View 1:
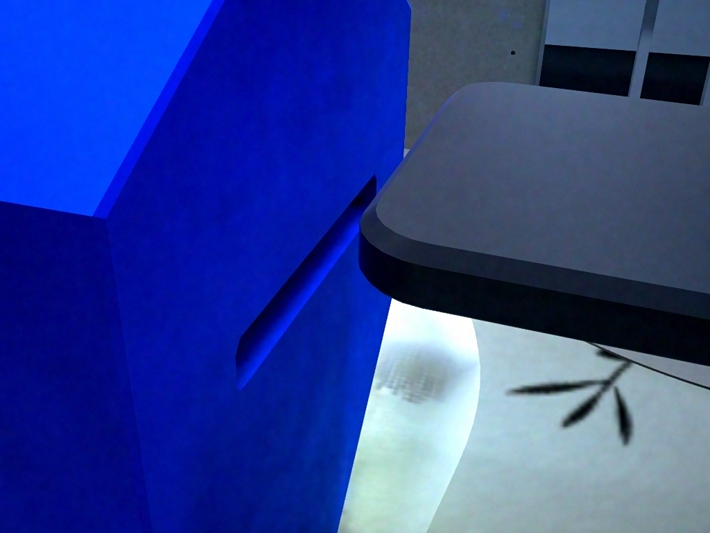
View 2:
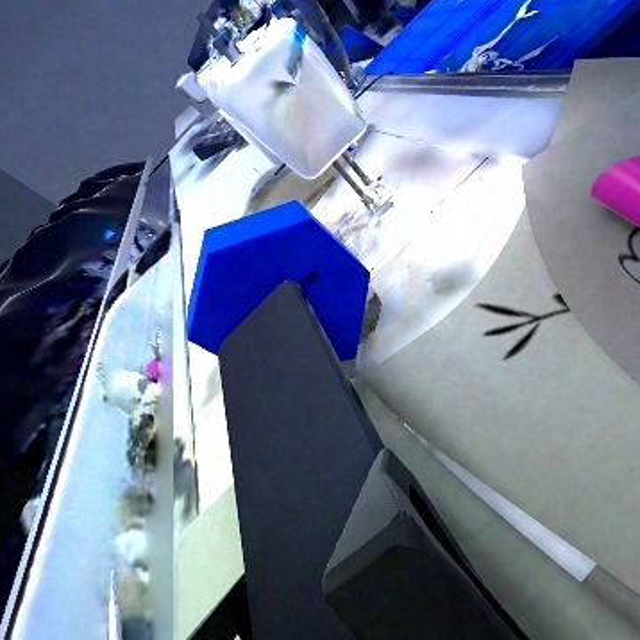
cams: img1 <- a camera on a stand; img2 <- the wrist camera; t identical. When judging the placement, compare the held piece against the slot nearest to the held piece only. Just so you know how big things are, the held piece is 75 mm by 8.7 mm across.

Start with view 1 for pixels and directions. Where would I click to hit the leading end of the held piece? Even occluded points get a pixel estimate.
[411, 159]
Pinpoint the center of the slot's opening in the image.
[321, 260]
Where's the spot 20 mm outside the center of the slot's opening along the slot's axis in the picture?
[421, 277]
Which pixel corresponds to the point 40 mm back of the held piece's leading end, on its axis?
[670, 198]
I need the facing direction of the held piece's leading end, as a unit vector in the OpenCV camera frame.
[-0.95, -0.18, 0.25]
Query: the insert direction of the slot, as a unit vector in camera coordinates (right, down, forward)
[-0.95, -0.16, 0.26]
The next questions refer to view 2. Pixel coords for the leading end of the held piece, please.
[255, 313]
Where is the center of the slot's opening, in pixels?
[281, 306]
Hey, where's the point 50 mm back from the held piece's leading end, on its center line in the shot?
[273, 373]
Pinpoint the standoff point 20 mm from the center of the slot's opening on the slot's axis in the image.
[289, 323]
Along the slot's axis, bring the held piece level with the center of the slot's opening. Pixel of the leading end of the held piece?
[250, 296]
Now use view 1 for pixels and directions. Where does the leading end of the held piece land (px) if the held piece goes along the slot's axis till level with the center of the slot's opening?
[305, 146]
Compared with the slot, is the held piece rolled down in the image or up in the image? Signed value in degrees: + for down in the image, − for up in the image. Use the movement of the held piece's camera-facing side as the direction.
1
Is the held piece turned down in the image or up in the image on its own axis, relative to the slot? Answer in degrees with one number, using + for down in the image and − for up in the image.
1
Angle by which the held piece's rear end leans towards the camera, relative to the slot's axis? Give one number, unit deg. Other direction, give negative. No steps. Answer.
0
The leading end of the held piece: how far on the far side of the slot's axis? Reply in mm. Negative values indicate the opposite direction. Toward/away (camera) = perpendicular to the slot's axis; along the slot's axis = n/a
-18.3
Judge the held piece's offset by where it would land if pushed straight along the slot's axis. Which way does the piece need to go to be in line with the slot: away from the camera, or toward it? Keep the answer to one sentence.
It needs to go away from the camera.
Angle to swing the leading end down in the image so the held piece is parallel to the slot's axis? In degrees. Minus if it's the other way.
1
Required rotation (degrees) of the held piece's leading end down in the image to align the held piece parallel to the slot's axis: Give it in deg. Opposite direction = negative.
1
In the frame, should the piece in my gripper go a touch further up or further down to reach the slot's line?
down
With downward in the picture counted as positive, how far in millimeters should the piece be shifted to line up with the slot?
+20.1 mm
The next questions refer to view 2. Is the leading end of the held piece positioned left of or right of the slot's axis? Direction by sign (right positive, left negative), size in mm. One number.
-19.6
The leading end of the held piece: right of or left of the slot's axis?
left
